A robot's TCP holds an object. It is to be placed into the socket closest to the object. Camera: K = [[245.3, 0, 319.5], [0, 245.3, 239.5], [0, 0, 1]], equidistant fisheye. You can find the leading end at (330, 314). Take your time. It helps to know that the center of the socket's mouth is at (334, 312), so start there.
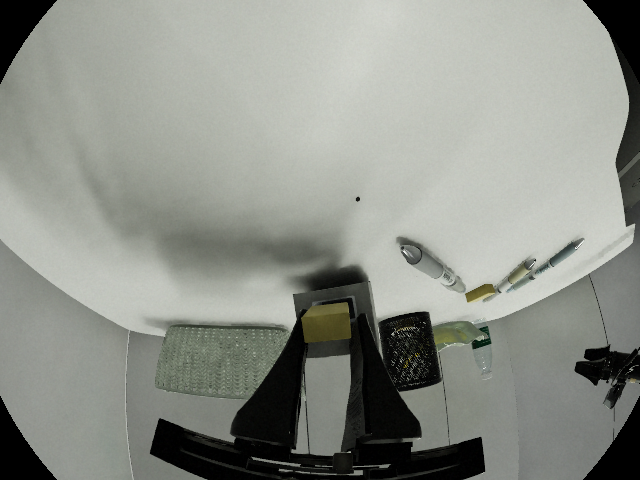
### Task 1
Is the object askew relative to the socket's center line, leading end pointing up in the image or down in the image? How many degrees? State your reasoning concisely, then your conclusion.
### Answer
Leading end at (330, 314)
30 mm back along its center line: (326, 327)
If it were straight, that would be at (316, 321)
The difference has a component of 5.5 px down in the image
At about 2.15 px/mm, that's 5.5 / 2.15 = 2.6 mm
Its rear end leans asin(2.6 / 30) = 5° that way, so its leading end points up in the image
Answer: 5° up
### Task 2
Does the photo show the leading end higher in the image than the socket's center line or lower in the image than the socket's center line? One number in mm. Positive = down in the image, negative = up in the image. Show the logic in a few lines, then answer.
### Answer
Leading end at (330, 314), socket at (334, 312)
Gap along the axis ≈ 10.1 mm
Pushed straight in, it lands at (333, 312)
Its miss has a component of 0.3 px down in the image
Scale that way ≈ 1.61 px/mm
Offset = 0.3 / 1.61 = 0.2 mm
Answer: 0.2
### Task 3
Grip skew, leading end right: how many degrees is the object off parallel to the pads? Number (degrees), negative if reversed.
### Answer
5
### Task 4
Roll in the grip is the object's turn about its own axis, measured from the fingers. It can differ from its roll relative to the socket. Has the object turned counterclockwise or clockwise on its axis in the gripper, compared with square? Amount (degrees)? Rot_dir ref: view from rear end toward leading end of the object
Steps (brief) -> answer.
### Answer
Across its leading end, its midline runs from (311, 316) to (348, 312)
Square in the fingers, that would run from (311, 312) to (349, 316)
So it's rolled about 12° counterclockwise
Answer: 12° counterclockwise
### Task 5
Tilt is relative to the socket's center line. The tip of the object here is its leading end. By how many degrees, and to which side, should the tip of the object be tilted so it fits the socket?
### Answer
9° to the right
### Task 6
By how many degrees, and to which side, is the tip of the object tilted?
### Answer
9° to the left
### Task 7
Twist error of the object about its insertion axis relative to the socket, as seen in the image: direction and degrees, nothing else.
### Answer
clockwise 3°
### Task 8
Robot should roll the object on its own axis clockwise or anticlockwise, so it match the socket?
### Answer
anticlockwise
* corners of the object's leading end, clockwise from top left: (310, 305), (347, 301), (350, 322), (313, 326)
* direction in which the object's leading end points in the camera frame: [0.09, 0.11, 0.99]
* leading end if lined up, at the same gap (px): (331, 314)
